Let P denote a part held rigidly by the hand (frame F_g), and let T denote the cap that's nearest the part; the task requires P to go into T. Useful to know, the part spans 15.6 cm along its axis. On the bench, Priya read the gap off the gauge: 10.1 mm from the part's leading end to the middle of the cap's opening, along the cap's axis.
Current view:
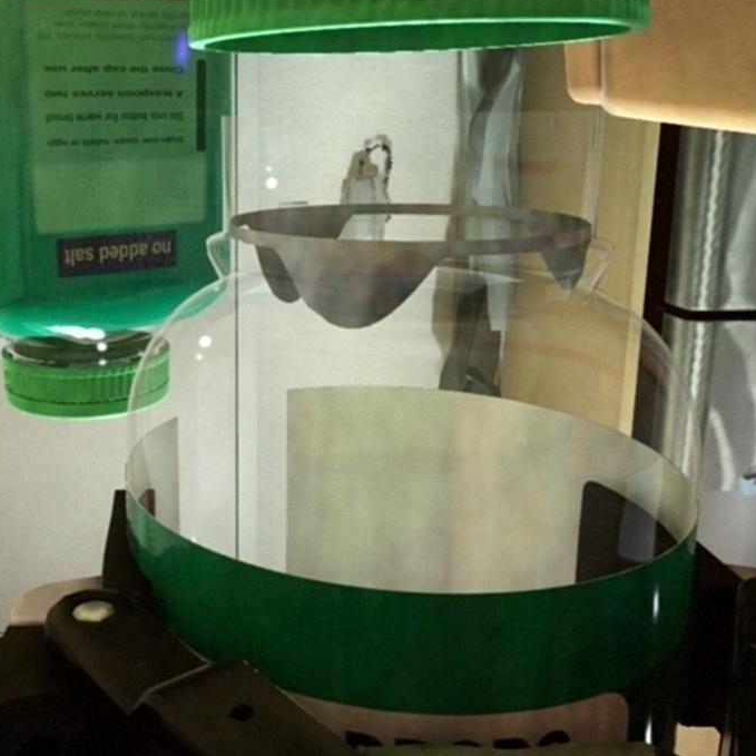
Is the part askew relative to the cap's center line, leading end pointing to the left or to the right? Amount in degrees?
0 degrees

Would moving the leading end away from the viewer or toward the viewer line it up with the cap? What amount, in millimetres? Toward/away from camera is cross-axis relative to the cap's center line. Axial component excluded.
Unclear from this view: probably between 7.0 mm toward and 4.0 mm away. A closer look or another angle would help.

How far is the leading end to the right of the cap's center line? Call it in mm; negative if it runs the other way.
0.1

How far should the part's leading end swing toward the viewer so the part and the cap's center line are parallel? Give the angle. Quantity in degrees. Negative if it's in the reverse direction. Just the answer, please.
1

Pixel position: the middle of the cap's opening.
(407, 36)

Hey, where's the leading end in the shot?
(405, 113)

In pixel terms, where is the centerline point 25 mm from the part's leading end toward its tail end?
(400, 291)

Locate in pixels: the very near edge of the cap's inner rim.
(408, 20)

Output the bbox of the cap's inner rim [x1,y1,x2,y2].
[204, 19, 633, 48]

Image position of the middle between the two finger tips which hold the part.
(361, 516)

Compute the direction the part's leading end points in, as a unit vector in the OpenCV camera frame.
[-0.02, -0.98, -0.20]

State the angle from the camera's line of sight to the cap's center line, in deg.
87 degrees

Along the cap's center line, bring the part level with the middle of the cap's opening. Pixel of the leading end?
(408, 36)

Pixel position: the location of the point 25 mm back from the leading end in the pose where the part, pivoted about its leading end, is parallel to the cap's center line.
(398, 291)

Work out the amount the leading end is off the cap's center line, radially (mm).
0.2 mm
